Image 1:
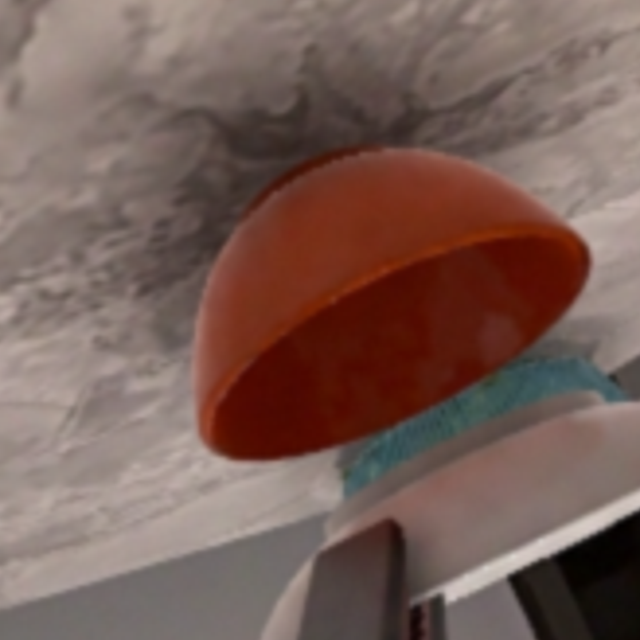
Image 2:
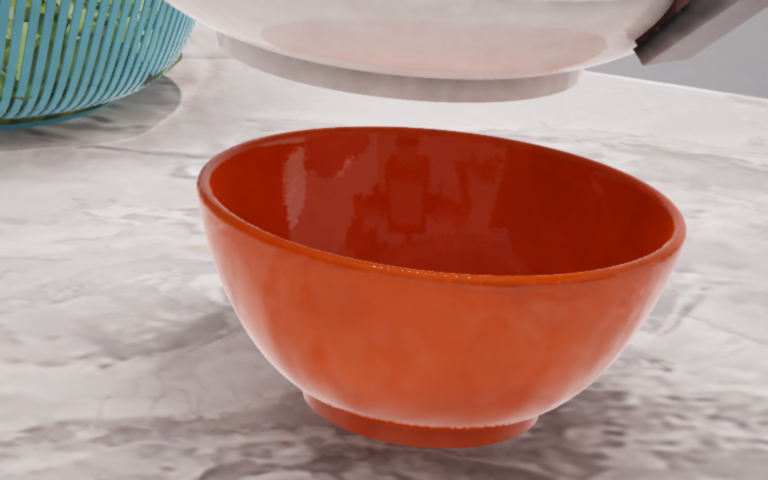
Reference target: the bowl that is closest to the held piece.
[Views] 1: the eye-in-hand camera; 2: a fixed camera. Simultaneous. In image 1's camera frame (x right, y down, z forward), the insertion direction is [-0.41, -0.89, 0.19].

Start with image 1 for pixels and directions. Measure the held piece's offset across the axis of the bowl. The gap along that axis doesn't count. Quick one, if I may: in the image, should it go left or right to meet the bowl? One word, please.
left
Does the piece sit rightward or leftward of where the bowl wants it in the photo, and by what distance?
Rightward, 1.9 mm
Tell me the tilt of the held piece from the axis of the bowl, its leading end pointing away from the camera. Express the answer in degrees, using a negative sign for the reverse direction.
0
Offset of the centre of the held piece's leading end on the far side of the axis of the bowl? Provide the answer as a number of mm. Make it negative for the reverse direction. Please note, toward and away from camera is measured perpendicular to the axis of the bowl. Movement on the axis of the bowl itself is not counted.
21.6
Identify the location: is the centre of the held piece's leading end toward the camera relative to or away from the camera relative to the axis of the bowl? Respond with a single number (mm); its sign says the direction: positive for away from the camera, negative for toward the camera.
21.6
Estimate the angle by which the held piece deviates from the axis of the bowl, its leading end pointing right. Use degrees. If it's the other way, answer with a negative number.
0
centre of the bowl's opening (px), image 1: (404, 361)
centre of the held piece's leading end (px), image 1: (464, 465)
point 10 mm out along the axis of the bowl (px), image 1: (421, 394)
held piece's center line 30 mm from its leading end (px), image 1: (510, 560)
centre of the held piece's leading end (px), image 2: (400, 53)
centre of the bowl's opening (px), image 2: (442, 194)
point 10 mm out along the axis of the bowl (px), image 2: (446, 153)
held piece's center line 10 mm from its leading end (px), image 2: (404, 12)
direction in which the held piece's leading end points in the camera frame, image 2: [-0.10, 0.94, 0.32]
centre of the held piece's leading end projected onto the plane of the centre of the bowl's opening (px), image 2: (389, 168)
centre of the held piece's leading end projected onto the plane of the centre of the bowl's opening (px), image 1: (421, 379)
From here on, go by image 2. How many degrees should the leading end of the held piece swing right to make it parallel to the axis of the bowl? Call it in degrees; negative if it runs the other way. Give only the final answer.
0
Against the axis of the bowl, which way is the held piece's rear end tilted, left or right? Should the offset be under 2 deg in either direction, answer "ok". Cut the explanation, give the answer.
ok
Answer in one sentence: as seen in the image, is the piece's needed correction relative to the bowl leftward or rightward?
Its needed correction is rightward.
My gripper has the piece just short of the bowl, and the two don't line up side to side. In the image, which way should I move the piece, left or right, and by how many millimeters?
Right, 13.3 mm
